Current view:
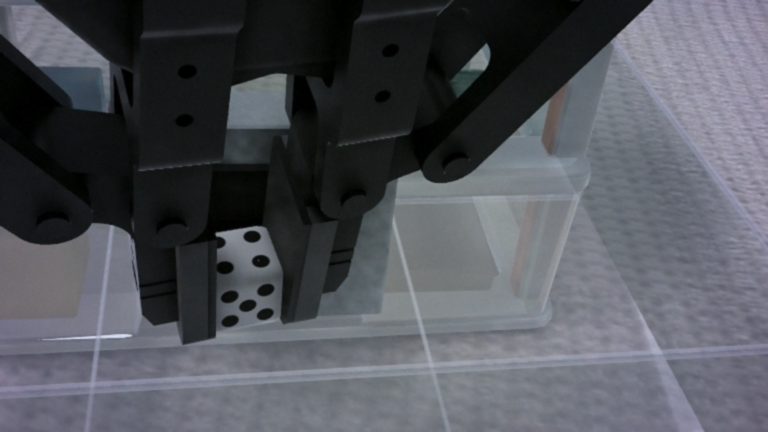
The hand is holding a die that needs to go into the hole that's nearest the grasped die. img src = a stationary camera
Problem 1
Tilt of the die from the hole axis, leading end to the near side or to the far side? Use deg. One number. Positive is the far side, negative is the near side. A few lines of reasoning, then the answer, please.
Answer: Leading end at (230, 252)
10 mm back along its center line: (241, 285)
If it were straight, that would be at (231, 283)
The difference has a component of 3.0 px to the far side
At about 3.57 px/mm, that's 3.0 / 3.57 = 0.8 mm
Its tail end leans asin(0.8 / 10) = 5° that way, so its leading end points to the near side
Answer: -5
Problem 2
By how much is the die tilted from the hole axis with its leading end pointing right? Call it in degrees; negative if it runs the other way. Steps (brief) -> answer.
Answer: Leading end at (230, 252)
10 mm back along its center line: (241, 285)
If it were straight, that would be at (231, 283)
The difference has a component of 10.0 px right
At about 4.87 px/mm, that's 10.0 / 4.87 = 2.1 mm
Its tail end leans asin(2.1 / 10) = 12° that way, so its leading end points left
Answer: -12
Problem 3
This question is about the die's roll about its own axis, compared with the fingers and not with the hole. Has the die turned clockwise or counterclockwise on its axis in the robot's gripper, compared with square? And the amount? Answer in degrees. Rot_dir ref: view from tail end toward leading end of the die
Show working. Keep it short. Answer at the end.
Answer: Across its leading end, its midline runs from (194, 258) to (265, 246)
Square in the fingers, that would run from (194, 258) to (265, 246)
So it's rolled about 0°
Answer: 0°
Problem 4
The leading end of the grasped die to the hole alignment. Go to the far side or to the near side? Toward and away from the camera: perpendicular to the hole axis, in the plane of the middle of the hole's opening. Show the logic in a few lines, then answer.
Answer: Leading end at (230, 252), hole at (227, 209)
Gap along the axis ≈ 7.6 mm
Pushed straight in, it lands at (229, 230)
Its miss has a component of 21.2 px to the far side
Scale that way ≈ 3.57 px/mm
Offset = 21.2 / 3.57 = 5.9 mm
Answer: Near side
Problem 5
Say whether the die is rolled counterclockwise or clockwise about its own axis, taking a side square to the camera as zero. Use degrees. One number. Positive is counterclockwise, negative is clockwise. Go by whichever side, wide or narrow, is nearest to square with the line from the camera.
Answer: -12
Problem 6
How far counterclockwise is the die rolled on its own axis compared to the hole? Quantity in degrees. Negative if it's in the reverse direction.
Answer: 1
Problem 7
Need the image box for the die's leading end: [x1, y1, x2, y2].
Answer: [193, 220, 265, 283]
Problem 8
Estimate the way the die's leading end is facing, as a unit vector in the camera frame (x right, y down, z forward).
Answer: [-0.34, -0.66, 0.67]
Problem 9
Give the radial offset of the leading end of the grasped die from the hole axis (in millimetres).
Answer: 5.9 mm
